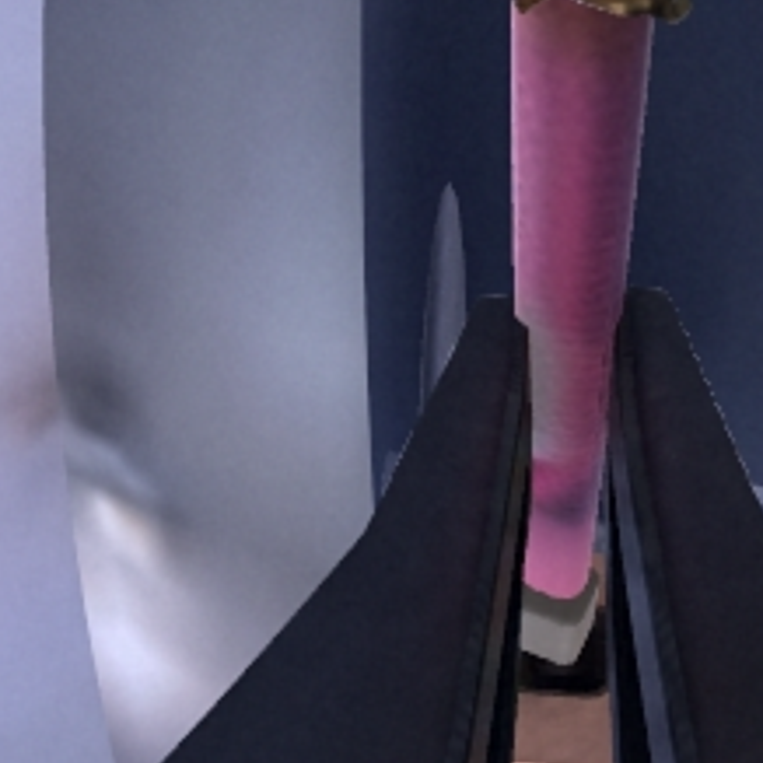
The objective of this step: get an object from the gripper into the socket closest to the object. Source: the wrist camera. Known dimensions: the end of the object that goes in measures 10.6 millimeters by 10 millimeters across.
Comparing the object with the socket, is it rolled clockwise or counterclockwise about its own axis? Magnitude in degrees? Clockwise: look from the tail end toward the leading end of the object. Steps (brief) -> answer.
Across its leading end, its midline runs from (523,619) to (584,643)
Matched to the socket, that would run from (520,628) to (587,634)
So it's rolled about 18° clockwise
So: 18° clockwise

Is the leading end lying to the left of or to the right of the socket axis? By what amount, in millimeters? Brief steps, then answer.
Leading end at (553,631), socket at (559,648)
Gap along the axis ≈ 8.1 mm
Pushed straight in, it lands at (555,649)
Its miss has a component of 3.8 px left
Scale that way ≈ 6.35 px/mm
Offset = 3.8 / 6.35 = 0.6 mm
So: 0.6 mm left

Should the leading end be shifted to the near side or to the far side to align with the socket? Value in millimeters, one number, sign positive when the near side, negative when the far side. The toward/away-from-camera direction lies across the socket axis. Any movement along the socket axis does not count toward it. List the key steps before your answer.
Leading end at (553,631), socket at (559,648)
Gap along the axis ≈ 8.1 mm
Pushed straight in, it lands at (555,649)
Its miss has a component of 0.4 px to the near side
Scale that way ≈ 5.45 px/mm
Offset = 0.4 / 5.45 = 0.1 mm
So: -0.1

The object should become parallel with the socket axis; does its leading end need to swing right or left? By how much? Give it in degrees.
2° right

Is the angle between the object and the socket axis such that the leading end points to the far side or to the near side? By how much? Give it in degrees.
5° to the far side

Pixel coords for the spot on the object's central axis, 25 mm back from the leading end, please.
(555,580)

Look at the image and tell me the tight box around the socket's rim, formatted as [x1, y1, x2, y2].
[503, 603, 613, 693]

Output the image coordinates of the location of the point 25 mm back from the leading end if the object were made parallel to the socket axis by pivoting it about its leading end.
(545,567)
